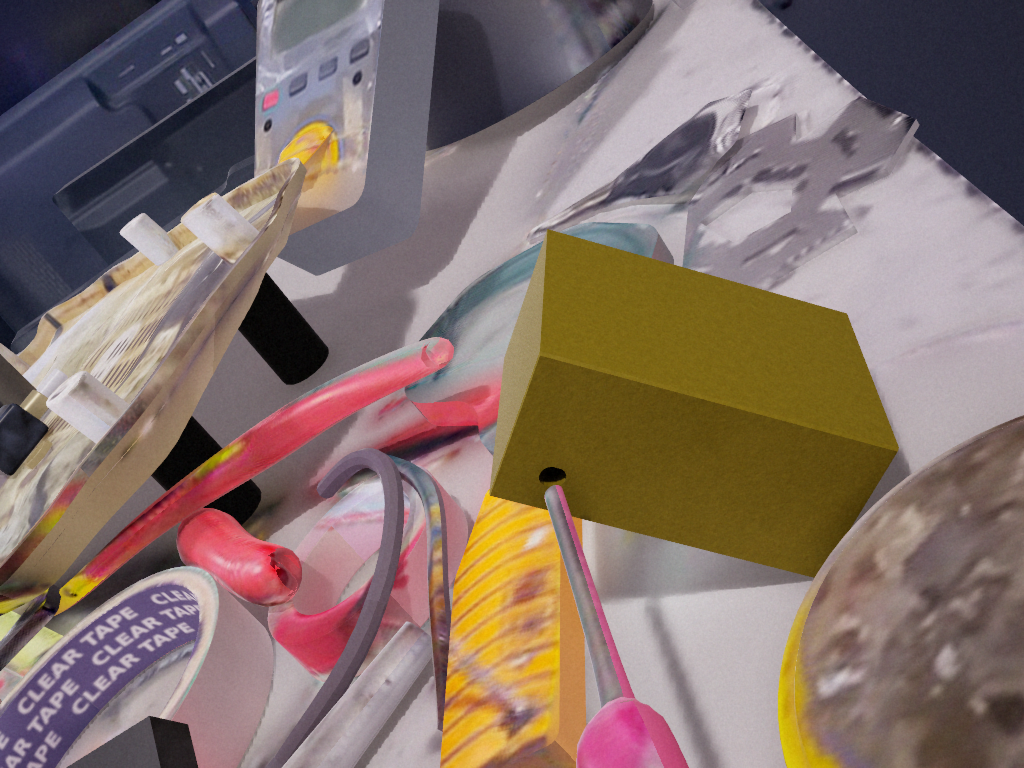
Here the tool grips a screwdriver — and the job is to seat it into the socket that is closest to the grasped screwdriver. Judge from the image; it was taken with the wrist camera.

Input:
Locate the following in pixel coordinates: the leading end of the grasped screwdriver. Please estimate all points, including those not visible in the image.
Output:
[553, 493]

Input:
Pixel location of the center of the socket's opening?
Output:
[552, 477]

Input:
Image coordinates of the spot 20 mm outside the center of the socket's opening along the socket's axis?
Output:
[549, 549]

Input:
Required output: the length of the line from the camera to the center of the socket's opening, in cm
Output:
21.1 cm

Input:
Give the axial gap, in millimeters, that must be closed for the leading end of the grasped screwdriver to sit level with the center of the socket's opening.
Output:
5.1 mm

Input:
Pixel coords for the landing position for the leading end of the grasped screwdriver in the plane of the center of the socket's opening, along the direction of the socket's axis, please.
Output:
[553, 475]

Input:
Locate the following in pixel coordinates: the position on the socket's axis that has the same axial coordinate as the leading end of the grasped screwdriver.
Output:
[552, 494]

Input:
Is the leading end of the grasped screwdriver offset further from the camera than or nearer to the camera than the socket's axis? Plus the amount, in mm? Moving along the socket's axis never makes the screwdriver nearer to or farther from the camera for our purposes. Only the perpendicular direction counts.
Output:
Nearer, 0.3 mm

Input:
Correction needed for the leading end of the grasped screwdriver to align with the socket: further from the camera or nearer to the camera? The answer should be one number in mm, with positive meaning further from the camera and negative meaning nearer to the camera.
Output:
0.3

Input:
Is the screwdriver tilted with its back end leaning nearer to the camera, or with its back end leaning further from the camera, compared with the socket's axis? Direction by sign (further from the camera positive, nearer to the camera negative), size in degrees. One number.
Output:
-4.1

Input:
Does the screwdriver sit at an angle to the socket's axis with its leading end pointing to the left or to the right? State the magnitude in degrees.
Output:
Left, 13.1°

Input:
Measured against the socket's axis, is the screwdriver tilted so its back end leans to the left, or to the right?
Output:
Right

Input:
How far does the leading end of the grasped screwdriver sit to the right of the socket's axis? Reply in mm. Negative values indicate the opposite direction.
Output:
0.2
